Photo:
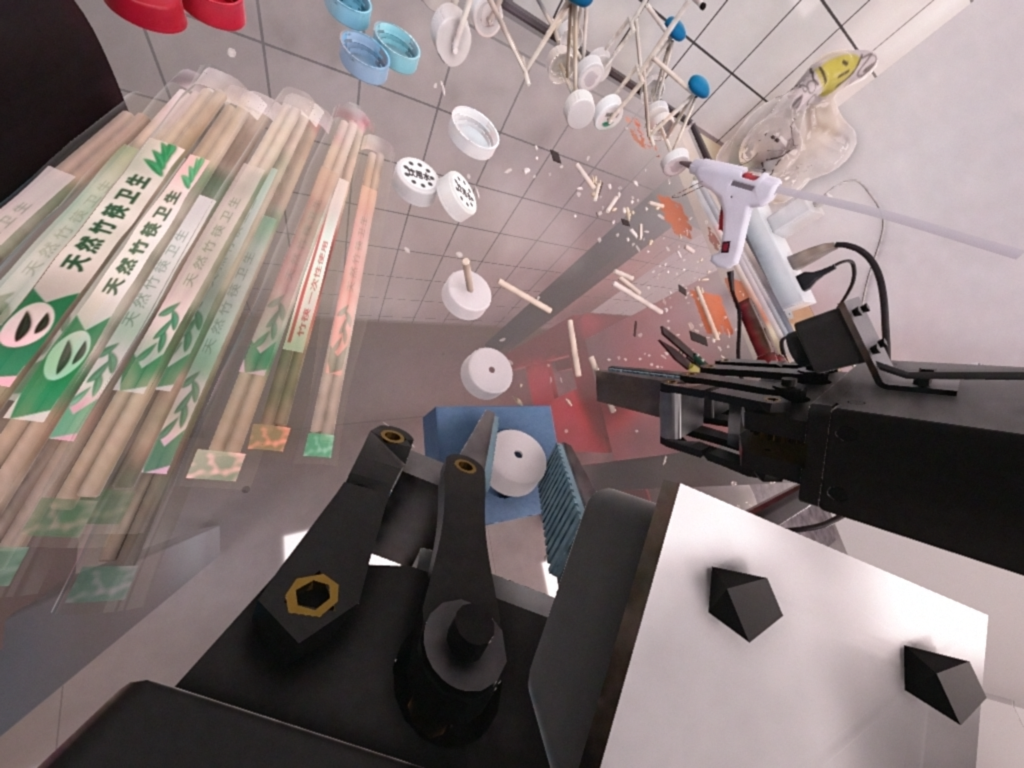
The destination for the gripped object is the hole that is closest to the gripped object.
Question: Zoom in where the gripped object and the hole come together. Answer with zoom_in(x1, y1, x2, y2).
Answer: zoom_in(440, 410, 570, 540)
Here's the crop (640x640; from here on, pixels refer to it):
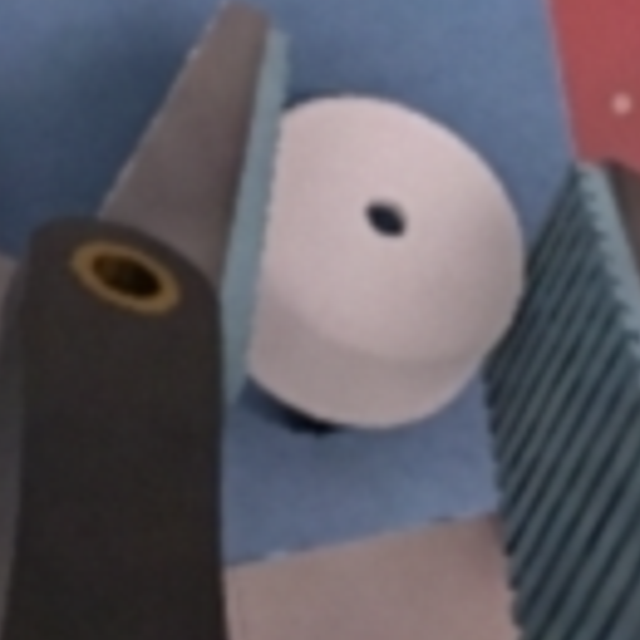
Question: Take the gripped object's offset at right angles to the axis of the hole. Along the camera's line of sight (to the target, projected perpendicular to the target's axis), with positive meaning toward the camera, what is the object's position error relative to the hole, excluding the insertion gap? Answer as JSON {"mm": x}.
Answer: {"mm": 2}
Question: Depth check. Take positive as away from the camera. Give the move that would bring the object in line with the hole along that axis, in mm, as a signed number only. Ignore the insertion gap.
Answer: +2
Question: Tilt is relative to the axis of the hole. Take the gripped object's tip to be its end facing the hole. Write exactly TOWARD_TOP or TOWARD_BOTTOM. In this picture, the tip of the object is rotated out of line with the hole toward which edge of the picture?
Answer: TOWARD_BOTTOM
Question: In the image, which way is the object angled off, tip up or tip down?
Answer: Tip down
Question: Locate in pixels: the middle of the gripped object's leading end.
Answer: (344, 281)
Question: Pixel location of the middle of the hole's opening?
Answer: (328, 258)
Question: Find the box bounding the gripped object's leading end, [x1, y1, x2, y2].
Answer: [197, 153, 485, 426]
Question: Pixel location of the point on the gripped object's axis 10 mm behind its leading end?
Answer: (381, 225)
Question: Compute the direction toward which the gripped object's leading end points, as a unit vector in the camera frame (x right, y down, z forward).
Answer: [-0.36, 0.69, 0.63]
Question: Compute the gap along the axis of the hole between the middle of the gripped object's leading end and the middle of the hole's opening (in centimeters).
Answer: 0.7 cm
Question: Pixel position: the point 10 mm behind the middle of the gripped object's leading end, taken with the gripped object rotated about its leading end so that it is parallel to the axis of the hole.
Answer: (396, 270)
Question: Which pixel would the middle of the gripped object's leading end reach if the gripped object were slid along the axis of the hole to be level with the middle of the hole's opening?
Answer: (313, 288)
